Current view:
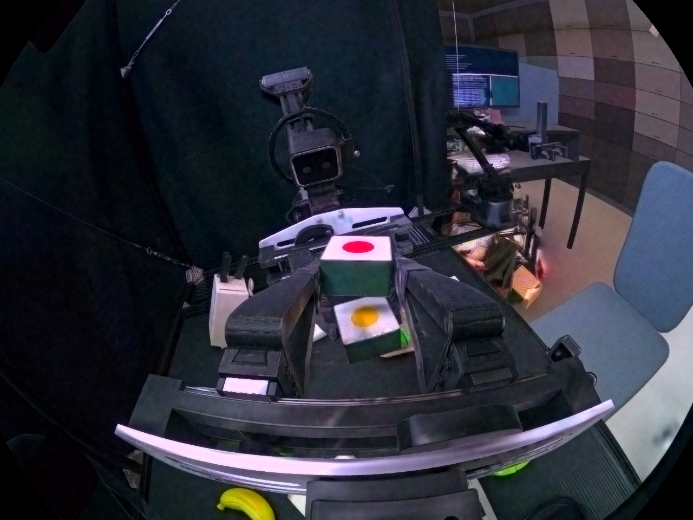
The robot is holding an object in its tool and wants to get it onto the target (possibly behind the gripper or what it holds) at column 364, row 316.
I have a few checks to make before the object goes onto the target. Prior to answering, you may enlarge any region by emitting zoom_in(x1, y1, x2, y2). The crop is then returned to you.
zoom_in(310, 210, 460, 360)
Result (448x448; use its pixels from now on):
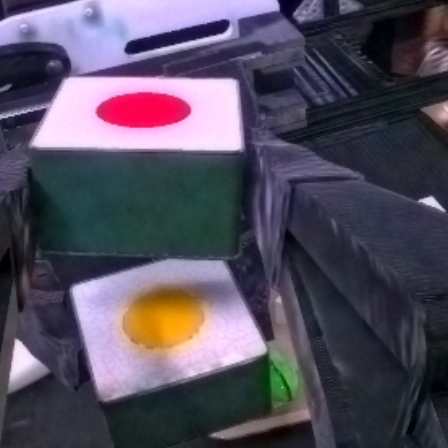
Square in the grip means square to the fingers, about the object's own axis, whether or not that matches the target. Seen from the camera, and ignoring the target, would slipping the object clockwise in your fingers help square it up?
No
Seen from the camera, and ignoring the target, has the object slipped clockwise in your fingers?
Yes
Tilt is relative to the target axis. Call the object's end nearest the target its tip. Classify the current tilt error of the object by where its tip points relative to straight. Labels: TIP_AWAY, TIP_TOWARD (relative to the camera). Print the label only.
TIP_TOWARD
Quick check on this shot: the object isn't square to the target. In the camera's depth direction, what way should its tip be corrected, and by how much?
Away from the camera, 10°
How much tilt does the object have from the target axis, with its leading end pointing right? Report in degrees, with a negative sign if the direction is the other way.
-9
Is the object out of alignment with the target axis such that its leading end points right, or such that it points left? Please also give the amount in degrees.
9 deg left
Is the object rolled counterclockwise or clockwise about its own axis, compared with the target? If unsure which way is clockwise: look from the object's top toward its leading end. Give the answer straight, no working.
clockwise
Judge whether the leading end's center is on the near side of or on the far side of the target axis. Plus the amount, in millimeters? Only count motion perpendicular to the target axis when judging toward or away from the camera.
3.7 mm to the far side
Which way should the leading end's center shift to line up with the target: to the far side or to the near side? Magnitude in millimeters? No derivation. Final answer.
3.7 mm to the near side
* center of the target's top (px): (163, 316)
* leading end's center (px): (145, 209)
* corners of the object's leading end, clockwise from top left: (69, 167), (236, 171), (240, 262), (35, 255)
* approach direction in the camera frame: [0.17, 0.82, 0.55]
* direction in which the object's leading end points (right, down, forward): [0.03, 0.91, 0.41]
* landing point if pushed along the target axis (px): (162, 305)
